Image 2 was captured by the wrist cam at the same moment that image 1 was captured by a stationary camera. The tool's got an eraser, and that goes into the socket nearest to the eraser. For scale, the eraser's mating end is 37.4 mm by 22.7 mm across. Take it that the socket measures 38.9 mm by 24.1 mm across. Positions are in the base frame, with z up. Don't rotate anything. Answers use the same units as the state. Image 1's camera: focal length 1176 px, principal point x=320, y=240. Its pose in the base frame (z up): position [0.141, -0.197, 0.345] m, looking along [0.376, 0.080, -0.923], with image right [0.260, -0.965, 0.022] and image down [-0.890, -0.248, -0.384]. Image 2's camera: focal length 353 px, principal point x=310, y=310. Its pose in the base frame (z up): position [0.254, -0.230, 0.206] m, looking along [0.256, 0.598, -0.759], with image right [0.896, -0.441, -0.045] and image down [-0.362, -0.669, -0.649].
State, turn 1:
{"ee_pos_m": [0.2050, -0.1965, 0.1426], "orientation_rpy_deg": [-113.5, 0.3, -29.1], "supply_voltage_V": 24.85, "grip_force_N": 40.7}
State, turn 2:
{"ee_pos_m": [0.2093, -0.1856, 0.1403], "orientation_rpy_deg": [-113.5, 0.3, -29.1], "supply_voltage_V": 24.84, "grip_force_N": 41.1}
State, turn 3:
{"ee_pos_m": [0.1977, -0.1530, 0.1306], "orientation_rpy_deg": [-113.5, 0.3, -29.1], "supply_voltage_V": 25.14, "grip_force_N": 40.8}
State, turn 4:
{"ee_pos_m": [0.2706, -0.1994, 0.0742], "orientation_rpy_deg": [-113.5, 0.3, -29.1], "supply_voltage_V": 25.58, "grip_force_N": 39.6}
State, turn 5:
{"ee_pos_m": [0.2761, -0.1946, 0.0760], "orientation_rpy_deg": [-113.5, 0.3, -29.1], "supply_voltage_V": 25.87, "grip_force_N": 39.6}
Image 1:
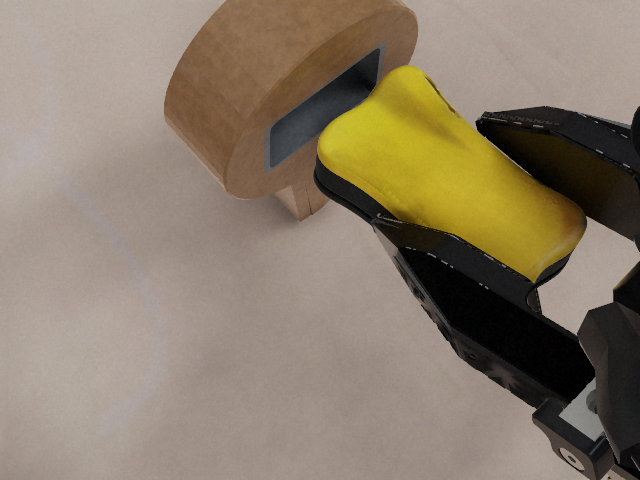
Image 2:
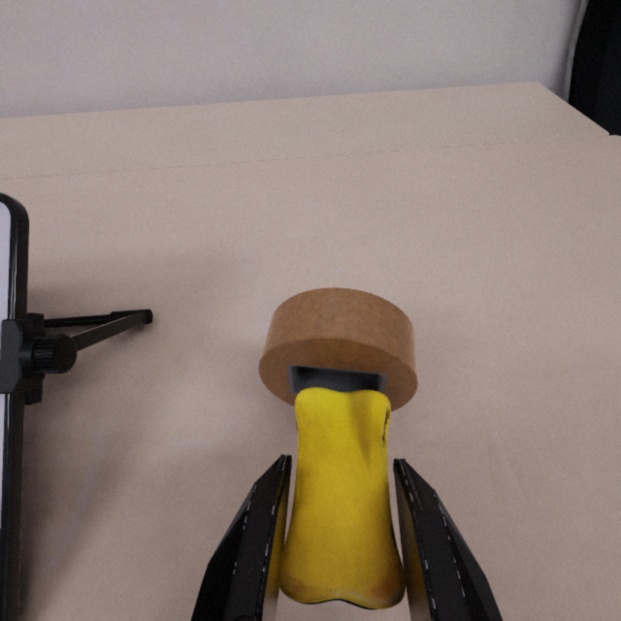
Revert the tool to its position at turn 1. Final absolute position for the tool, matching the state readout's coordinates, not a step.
[0.2050, -0.1965, 0.1426]
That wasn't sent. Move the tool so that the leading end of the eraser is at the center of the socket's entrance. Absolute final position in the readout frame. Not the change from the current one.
[0.2780, -0.1863, 0.0727]
